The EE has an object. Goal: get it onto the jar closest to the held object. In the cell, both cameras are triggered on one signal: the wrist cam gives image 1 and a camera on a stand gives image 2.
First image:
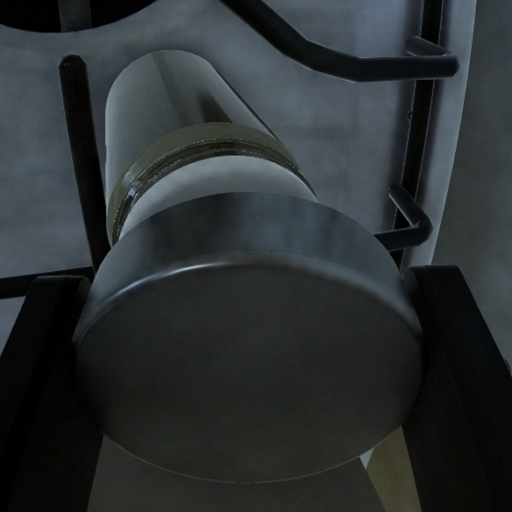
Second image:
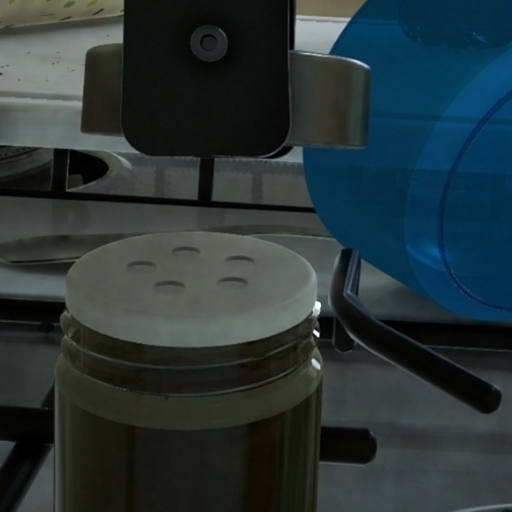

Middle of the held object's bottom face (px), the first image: [248, 329]
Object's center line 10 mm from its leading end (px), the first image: [248, 385]
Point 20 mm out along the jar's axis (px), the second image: [196, 146]
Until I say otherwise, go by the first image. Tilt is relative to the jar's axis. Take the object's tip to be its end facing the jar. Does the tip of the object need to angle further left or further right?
Further left
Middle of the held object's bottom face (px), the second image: [225, 141]
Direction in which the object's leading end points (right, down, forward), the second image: [-0.05, 1.00, -0.08]
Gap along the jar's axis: 21 mm
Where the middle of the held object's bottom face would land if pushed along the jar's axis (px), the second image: [221, 266]
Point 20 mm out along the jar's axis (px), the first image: [260, 344]
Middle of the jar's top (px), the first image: [229, 266]
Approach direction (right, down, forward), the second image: [-0.05, 0.98, 0.18]
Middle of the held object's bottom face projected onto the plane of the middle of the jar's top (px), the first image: [216, 248]
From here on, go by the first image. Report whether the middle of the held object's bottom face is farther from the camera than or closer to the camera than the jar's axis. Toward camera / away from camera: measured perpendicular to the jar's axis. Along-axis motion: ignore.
Closer
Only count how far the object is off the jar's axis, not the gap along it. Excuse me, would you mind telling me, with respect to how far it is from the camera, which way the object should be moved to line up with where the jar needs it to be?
Farther from the camera
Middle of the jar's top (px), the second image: [193, 269]
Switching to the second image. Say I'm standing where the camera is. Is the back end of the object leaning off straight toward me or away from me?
Away
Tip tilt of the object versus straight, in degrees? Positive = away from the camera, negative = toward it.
-15°
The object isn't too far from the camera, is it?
Yes, it is.
